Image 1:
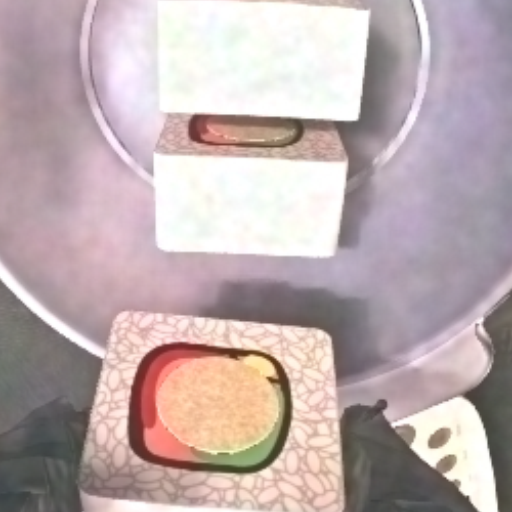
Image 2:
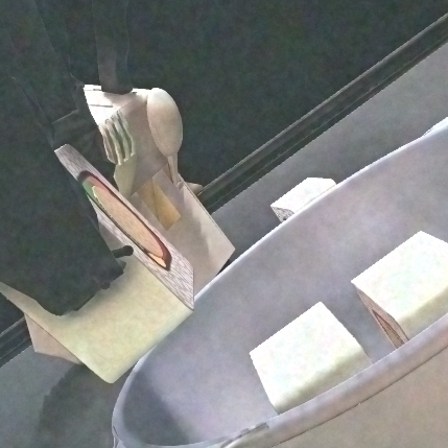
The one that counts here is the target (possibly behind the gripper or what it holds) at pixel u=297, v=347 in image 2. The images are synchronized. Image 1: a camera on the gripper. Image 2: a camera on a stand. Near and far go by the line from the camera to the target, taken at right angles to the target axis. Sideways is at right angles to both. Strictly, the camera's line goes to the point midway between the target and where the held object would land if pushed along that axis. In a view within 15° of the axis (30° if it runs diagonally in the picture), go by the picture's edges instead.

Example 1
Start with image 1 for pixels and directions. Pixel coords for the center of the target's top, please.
(250, 208)

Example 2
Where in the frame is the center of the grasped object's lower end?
(226, 261)

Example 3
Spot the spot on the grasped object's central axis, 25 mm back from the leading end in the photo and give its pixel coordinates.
(219, 358)

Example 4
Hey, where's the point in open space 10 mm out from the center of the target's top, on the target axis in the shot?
(250, 233)

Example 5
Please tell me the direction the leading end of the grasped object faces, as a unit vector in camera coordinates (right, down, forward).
[0.07, -0.67, 0.74]

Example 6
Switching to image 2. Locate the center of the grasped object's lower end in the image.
(245, 342)

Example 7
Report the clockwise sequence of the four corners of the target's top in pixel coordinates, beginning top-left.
(246, 352), (319, 299), (359, 340), (271, 406)

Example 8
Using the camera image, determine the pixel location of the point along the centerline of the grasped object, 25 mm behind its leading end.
(161, 259)

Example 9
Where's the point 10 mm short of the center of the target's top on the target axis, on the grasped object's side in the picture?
(271, 311)

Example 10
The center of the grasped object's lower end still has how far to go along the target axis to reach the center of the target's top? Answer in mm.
6.4 mm

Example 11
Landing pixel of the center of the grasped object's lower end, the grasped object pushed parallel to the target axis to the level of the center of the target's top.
(263, 364)

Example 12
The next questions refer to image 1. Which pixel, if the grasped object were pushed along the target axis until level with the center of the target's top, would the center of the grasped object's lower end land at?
(227, 245)

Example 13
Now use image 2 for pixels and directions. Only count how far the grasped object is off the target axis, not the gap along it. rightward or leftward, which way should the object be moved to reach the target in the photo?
rightward

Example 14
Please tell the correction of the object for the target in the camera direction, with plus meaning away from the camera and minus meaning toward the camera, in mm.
-4.7 mm

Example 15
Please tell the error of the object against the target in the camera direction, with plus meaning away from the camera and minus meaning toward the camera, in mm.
+4.7 mm

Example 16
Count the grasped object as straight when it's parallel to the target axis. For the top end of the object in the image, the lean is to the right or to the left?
left

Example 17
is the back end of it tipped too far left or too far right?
left
